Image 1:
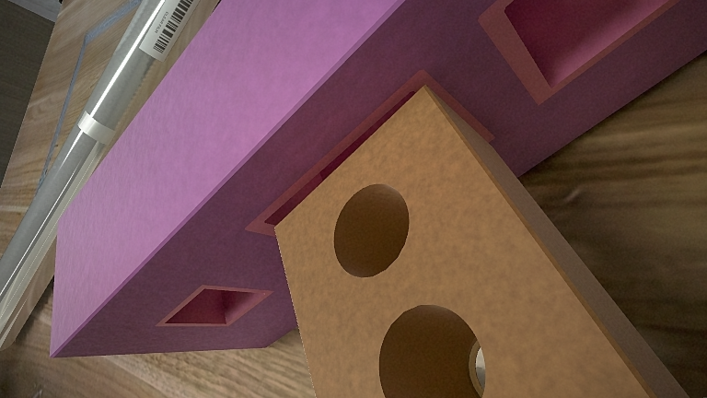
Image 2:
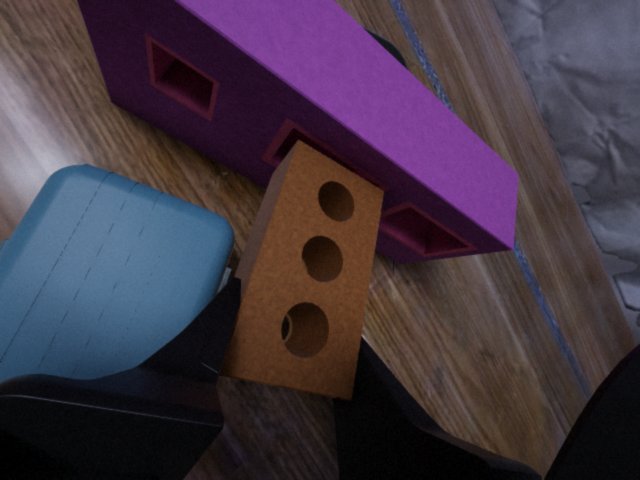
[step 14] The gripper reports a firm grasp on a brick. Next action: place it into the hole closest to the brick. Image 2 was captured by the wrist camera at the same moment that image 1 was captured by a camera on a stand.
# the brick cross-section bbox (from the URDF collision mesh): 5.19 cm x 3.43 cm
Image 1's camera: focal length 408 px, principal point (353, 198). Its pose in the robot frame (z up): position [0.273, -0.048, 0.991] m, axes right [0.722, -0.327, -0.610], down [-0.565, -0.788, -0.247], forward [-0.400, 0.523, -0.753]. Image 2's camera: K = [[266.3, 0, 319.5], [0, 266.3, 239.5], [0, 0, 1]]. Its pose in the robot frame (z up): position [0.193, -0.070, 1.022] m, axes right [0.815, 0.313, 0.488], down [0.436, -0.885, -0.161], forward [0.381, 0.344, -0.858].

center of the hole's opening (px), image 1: (372, 182)
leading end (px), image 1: (384, 186)
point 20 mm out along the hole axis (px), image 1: (400, 243)
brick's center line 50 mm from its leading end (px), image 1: (477, 374)
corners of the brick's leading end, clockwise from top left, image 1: (272, 227), (423, 82), (492, 146), (358, 254)
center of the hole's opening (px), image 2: (322, 172)
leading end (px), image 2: (327, 182)
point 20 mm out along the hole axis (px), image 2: (310, 203)
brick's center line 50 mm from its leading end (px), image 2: (304, 267)
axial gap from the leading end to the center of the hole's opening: 4.6 mm
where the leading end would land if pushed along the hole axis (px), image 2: (329, 175)
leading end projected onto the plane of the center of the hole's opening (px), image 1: (378, 172)

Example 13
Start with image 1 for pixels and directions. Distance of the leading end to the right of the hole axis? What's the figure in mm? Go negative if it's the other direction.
+2.6

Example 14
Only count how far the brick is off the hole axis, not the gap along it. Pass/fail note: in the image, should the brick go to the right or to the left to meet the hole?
To the left

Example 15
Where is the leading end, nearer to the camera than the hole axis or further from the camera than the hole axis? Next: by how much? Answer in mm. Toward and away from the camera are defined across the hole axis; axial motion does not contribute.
nearer, 3.1 mm

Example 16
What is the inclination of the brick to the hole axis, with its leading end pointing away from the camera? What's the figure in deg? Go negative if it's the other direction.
+6

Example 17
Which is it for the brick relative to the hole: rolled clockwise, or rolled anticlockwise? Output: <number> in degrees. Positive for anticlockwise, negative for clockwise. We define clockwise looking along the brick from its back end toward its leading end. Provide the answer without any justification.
0
